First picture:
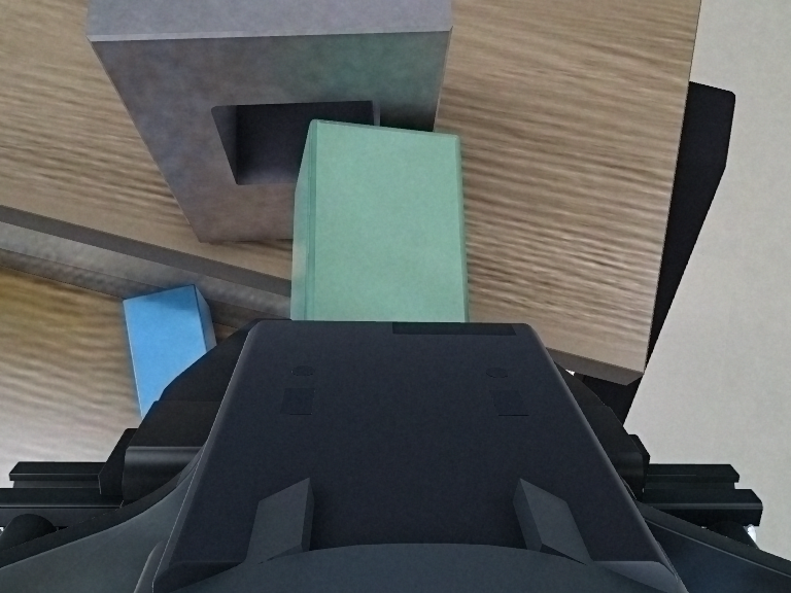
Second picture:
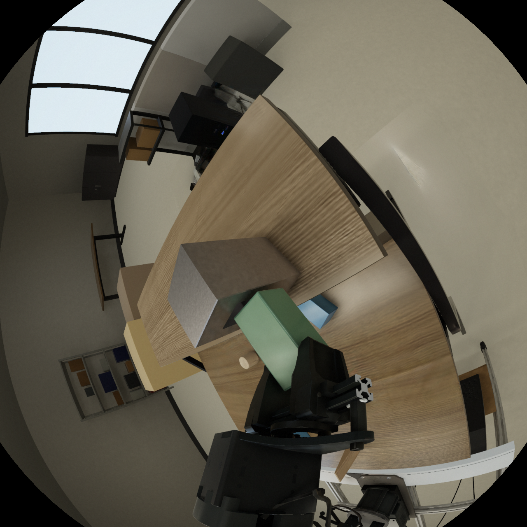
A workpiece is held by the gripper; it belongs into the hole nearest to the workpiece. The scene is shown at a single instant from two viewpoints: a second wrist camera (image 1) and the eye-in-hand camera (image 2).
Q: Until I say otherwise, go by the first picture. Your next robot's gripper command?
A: Tilt the workpiece's tail end 3° right, pivoting on its leading end. Twist it 11° counterclockwise, as seen from its tail end. Move the workpiece 14.8 mm left and 0.9 mm towards the camera. Then push it straight in.
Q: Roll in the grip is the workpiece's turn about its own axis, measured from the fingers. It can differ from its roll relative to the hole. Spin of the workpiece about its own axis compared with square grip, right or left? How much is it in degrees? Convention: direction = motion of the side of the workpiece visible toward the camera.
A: 10° right
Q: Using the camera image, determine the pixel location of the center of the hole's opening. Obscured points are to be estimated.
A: (302, 146)
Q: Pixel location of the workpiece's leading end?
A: (372, 162)
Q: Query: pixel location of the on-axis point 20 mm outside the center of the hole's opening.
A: (304, 233)
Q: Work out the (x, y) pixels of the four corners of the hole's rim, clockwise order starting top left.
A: (208, 106), (380, 100), (377, 179), (236, 185)
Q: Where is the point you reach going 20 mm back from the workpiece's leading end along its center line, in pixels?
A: (373, 249)
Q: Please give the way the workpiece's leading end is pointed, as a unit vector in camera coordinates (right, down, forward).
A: [-0.02, -0.94, 0.35]
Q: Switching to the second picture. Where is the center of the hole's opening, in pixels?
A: (245, 311)
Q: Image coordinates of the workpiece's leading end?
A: (258, 302)
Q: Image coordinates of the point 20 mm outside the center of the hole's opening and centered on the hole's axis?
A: (261, 331)
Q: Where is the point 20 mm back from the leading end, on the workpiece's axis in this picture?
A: (274, 325)
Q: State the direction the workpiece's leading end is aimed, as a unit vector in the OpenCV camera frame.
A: [-0.56, -0.71, 0.42]
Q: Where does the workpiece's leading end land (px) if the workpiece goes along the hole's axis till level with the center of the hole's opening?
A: (254, 298)
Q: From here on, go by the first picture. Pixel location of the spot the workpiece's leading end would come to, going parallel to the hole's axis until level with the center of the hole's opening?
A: (371, 146)
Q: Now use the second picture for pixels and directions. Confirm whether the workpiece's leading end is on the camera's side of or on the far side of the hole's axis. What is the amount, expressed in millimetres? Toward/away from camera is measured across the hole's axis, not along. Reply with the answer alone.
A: 10.0 mm to the camera's side
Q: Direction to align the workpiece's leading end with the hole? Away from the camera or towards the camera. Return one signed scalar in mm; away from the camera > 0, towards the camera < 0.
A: 10.0
